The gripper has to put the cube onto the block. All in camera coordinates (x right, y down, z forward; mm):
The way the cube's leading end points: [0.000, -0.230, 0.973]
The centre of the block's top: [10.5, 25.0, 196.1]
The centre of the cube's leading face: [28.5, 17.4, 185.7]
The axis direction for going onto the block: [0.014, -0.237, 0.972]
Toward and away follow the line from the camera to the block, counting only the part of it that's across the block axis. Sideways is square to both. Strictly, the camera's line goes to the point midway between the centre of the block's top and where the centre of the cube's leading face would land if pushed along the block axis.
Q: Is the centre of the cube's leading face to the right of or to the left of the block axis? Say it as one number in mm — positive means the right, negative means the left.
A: +19.9

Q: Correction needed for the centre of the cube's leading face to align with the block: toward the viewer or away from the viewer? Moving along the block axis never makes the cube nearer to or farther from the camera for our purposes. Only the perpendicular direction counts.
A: Away

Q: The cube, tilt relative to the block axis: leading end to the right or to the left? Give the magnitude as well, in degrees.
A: 1° left

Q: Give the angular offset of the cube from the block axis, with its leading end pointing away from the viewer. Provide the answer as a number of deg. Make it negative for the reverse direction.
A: 0
